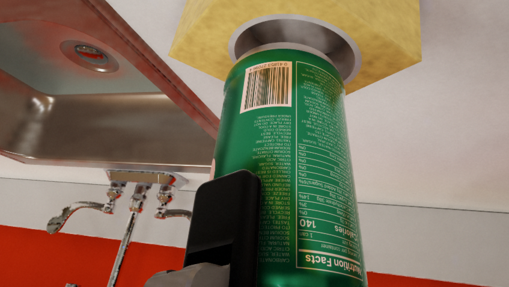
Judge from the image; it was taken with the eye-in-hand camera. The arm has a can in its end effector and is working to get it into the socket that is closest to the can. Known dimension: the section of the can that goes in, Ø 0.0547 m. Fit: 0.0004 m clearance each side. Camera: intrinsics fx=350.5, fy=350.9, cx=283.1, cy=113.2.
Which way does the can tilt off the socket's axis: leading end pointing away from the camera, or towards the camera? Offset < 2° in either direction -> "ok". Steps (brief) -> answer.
If it were straight, the can would be seen about 59° from end-on
It's seen about 48° from end-on
Its rear end leans 59 - 48 = 11° towards the camera, so its leading end points away from the camera
Answer: Away

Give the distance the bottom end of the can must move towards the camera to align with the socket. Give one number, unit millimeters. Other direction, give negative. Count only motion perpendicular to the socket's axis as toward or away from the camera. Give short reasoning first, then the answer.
Leading end at (284, 83), socket at (293, 60)
Gap along the axis ≈ 8.4 mm
Pushed straight in, it lands at (287, 68)
Its miss has a component of 8.4 px away from the camera
Scale that way ≈ 1.2 px/mm
Offset = 8.4 / 1.2 = 7.0 mm
Answer: 7.0

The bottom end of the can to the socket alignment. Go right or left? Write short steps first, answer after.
Leading end at (284, 83), socket at (293, 60)
Gap along the axis ≈ 8.4 mm
Pushed straight in, it lands at (287, 68)
Its miss has a component of 5.7 px left
Scale that way ≈ 2.13 px/mm
Offset = 5.7 / 2.13 = 2.7 mm
Answer: Right

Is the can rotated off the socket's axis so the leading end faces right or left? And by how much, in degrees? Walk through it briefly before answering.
Leading end at (284, 83)
50 mm back along its center line: (281, 180)
If it were straight, that would be at (268, 187)
The difference has a component of 11.9 px right
At about 2.53 px/mm, that's 11.9 / 2.53 = 4.7 mm
Its rear end leans asin(4.7 / 50) = 5° that way, so its leading end points left
Answer: Left, 5°

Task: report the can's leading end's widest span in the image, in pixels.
111 px

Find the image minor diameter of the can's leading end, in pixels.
74 px

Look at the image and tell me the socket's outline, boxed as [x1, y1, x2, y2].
[234, 18, 355, 91]

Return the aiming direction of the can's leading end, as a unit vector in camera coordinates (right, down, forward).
[0.03, -0.80, 0.60]
